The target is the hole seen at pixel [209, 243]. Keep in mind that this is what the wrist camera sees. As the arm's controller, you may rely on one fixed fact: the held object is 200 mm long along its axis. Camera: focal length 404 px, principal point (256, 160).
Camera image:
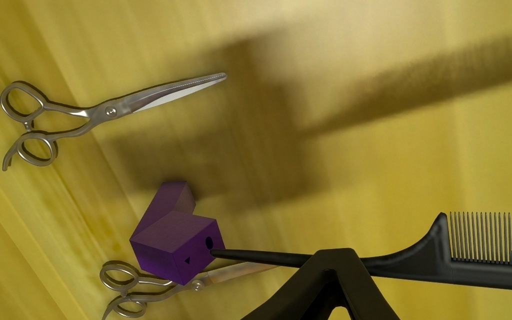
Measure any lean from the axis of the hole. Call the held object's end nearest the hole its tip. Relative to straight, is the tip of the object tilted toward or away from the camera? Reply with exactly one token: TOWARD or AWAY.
TOWARD
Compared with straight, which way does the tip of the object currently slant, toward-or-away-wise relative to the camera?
Toward the camera
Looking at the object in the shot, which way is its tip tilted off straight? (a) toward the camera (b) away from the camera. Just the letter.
a
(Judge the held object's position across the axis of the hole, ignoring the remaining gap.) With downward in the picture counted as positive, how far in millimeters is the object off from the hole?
+4 mm
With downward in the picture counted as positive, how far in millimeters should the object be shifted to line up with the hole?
-4 mm
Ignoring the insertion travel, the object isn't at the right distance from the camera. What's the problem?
It's too close to the camera.
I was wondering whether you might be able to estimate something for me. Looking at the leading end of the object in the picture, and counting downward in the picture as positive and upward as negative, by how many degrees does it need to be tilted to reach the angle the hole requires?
-8°
